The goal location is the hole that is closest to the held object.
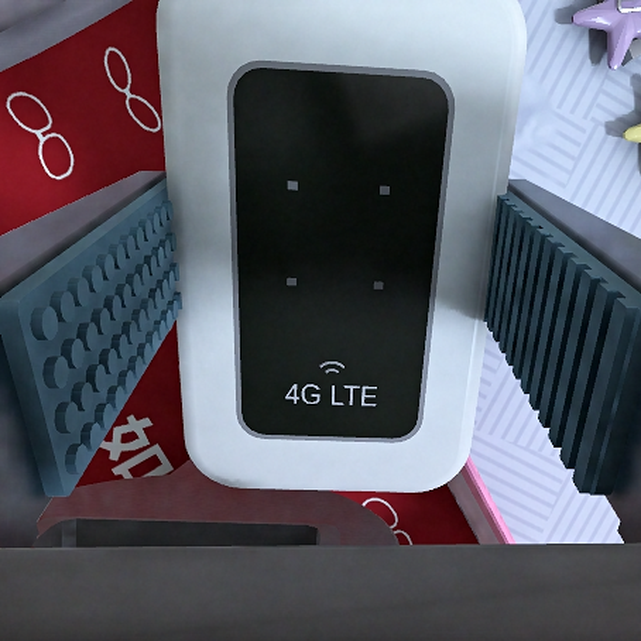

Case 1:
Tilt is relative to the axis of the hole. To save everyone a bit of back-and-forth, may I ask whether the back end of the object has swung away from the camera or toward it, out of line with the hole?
Toward
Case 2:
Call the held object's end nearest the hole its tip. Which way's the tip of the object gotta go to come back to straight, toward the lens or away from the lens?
Toward
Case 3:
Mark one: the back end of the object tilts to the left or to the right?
left
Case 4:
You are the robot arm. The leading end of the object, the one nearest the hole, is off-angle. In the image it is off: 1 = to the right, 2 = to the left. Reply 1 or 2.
1
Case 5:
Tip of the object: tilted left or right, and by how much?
Right by 2°
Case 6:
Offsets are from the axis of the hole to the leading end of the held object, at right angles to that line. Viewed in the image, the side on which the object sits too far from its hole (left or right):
Right
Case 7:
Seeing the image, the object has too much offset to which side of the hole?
The right
